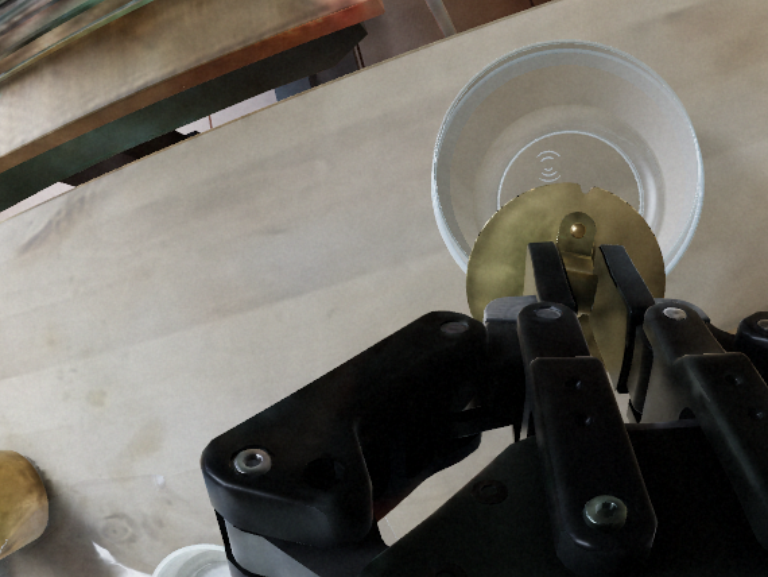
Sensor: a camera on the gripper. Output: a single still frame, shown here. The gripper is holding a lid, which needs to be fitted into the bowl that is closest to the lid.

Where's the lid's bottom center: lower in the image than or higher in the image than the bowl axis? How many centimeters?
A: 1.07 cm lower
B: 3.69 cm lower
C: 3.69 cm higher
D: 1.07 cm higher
B
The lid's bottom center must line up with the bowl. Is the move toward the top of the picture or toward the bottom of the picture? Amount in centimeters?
3.69 cm up
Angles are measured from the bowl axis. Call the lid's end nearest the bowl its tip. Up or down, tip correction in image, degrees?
Down 9°
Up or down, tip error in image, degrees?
Up 9°
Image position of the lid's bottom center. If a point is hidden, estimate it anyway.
x=566, y=282
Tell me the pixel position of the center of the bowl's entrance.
x=565, y=165
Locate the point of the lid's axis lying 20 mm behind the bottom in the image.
x=571, y=290
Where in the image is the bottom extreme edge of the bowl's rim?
x=569, y=300
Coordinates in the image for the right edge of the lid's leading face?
x=664, y=278
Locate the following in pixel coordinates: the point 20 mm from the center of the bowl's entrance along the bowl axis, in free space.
x=564, y=150
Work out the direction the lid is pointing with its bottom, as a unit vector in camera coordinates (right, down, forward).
[0.11, 0.06, 0.99]
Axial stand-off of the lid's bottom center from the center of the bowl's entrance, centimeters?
Unclear from nearly end-on: roughly 0.00 to 2.00 cm. A look from the side would help.
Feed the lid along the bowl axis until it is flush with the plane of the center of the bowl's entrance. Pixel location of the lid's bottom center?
x=566, y=283
